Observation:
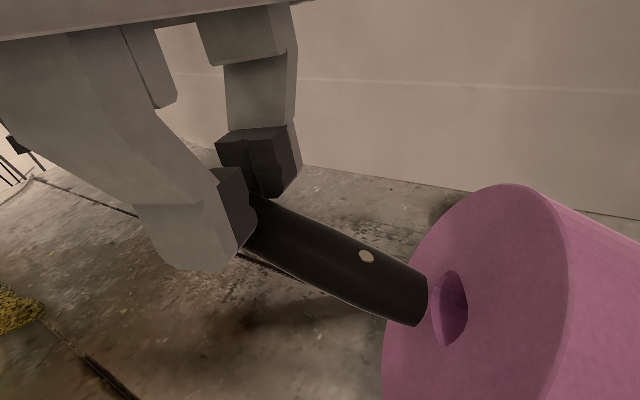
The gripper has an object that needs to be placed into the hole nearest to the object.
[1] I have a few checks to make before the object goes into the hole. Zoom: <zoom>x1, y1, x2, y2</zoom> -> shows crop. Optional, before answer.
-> <zoom>250, 90, 560, 400</zoom>
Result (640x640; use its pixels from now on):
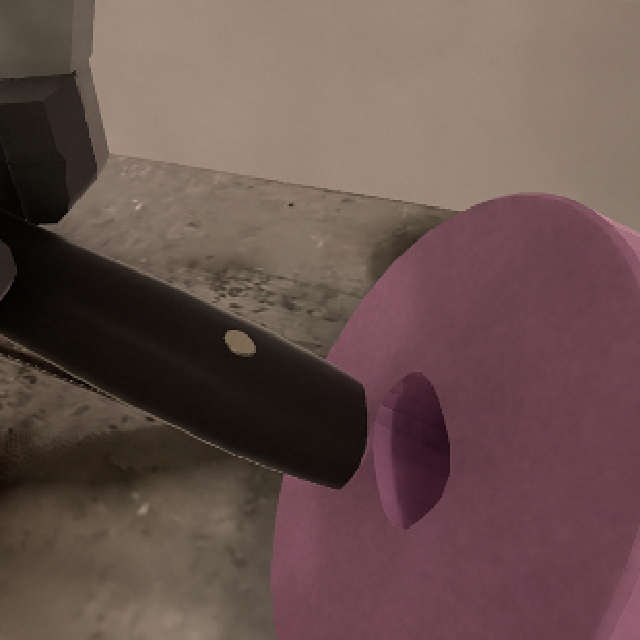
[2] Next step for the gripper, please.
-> Tilt the object's tail end 2° toward the bottom of the picture and 8° to the near side, pivoting on its leading end. Move the object 2.2 mm toward the top of the picture. Then slide it straight in.
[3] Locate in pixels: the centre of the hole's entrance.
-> (407, 444)
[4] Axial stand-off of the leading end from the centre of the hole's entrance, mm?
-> 5.4 mm
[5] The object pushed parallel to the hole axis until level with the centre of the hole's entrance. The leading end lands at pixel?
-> (397, 460)
